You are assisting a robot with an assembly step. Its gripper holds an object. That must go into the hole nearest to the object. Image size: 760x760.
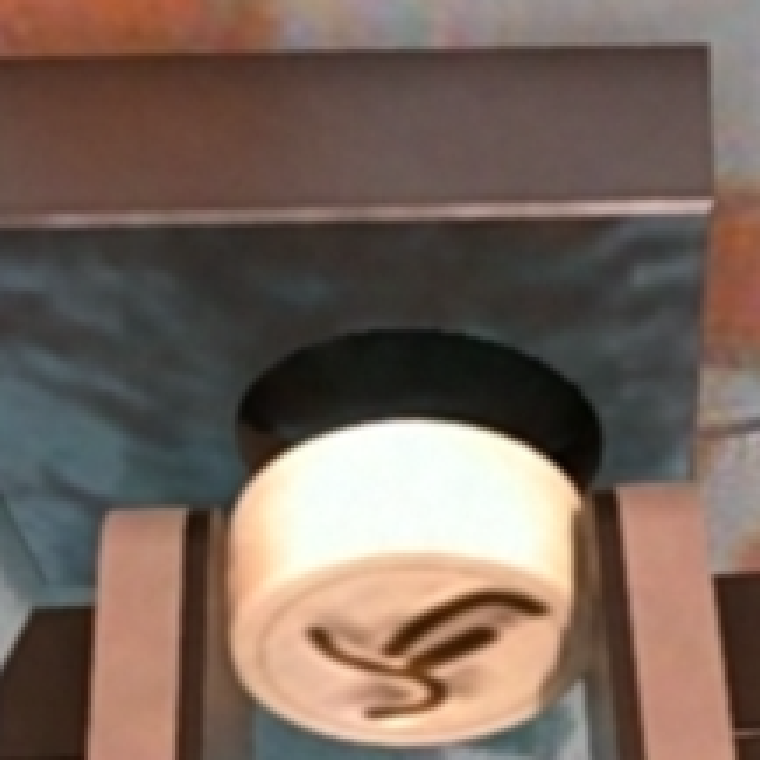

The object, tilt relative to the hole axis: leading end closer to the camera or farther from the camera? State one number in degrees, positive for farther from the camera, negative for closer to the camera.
4.7

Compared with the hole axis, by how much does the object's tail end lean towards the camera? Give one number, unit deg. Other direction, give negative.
4.7

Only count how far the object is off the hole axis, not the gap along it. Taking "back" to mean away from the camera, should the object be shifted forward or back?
back

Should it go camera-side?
No.

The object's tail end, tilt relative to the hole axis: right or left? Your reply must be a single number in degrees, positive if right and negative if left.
4.1

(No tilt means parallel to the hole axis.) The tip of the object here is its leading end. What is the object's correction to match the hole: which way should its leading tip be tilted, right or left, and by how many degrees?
Right, 4.1 degrees
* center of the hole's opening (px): (419, 446)
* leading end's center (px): (408, 533)
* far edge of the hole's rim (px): (413, 544)
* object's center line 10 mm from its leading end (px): (412, 655)
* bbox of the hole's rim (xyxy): [235, 328, 603, 545]
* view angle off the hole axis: 54.9°
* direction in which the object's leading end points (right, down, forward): [-0.04, -0.85, 0.53]
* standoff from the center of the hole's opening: 12.4 mm
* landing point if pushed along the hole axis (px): (417, 387)
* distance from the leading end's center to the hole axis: 7.3 mm
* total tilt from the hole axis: 6.2°
